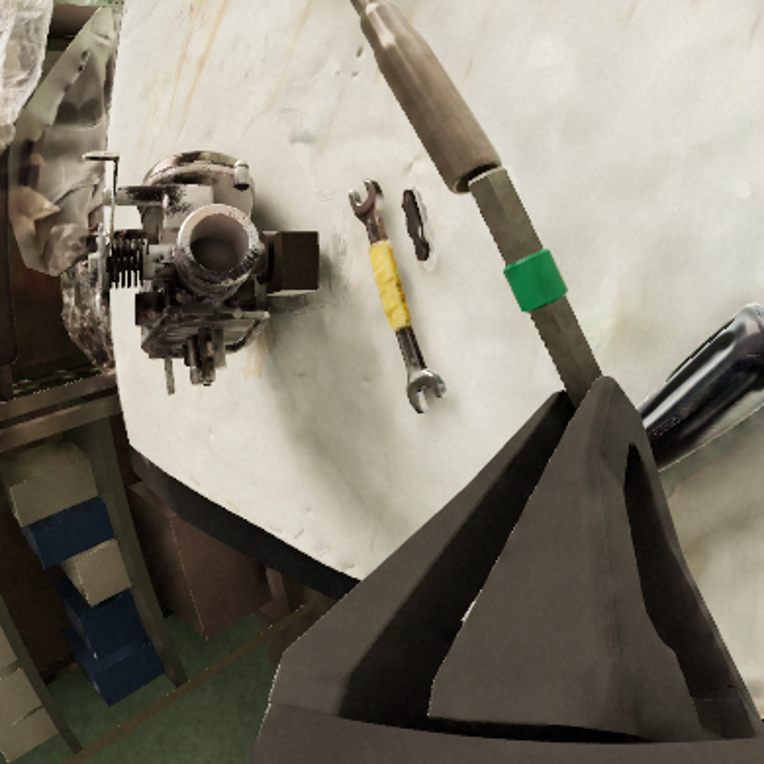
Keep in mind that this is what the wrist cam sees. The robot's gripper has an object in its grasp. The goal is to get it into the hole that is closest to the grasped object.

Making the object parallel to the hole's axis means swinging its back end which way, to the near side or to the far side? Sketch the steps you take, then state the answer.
If it were straight, the object would be seen about 67° from end-on
It's seen about 81° from end-on
Its back end leans 81 - 67 = 14° to the far side, so its leading end points to the near side
Answer: near side

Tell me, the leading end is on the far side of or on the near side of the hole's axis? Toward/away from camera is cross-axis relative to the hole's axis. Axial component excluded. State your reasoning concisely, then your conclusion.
Leading end at (485, 175), hole at (477, 178)
Gap along the axis ≈ 1.2 mm
Pushed straight in, it lands at (482, 170)
Its miss has a component of 3.9 px to the near side
Scale that way ≈ 1.93 px/mm
Offset = 3.9 / 1.93 = 2.0 mm
Answer: near side

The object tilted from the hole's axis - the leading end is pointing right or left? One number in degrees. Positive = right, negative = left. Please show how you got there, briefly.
Leading end at (485, 175)
30 mm back along its center line: (549, 309)
If it were straight, that would be at (561, 302)
The difference has a component of 13.8 px left
At about 5.15 px/mm, that's 13.8 / 5.15 = 2.7 mm
Its back end leans asin(2.7 / 30) = 5° that way, so its leading end points right
Answer: 5

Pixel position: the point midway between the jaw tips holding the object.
(596, 402)

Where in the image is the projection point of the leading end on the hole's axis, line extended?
(480, 182)

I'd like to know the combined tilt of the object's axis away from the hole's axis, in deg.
15
